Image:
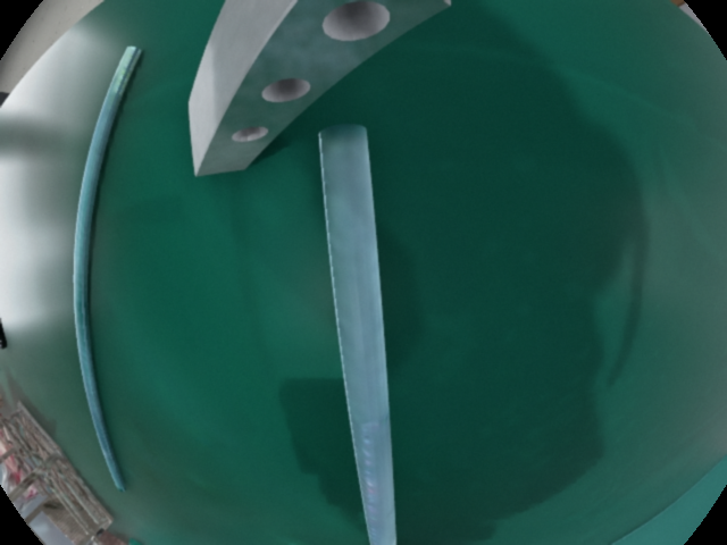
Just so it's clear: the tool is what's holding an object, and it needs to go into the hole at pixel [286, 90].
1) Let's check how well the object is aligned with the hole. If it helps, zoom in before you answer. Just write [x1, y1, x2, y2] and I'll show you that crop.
[110, 0, 490, 380]
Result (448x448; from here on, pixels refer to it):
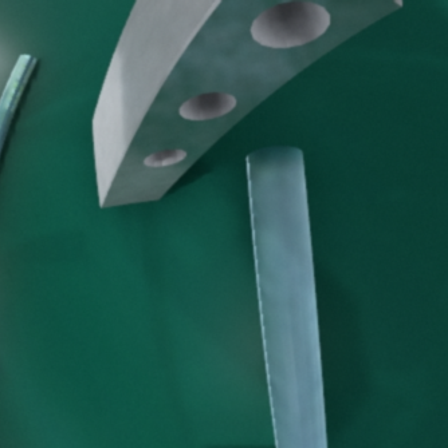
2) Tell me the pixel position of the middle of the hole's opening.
[207, 107]
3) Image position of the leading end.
[274, 155]
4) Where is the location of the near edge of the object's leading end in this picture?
[275, 145]
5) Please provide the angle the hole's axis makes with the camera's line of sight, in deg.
61 degrees
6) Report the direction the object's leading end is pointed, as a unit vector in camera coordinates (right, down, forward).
[-0.09, -0.98, -0.15]
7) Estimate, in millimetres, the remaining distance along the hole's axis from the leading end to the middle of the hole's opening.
10 mm
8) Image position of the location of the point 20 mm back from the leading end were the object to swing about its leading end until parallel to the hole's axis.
[304, 302]
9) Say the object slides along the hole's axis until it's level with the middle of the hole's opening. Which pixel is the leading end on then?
[262, 95]
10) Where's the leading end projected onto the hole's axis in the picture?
[217, 167]
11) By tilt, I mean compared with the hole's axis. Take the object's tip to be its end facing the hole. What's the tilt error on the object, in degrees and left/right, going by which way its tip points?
6° right
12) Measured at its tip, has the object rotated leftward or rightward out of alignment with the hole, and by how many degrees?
Rightward, 6°
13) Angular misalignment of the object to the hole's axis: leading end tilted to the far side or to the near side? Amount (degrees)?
0 degrees
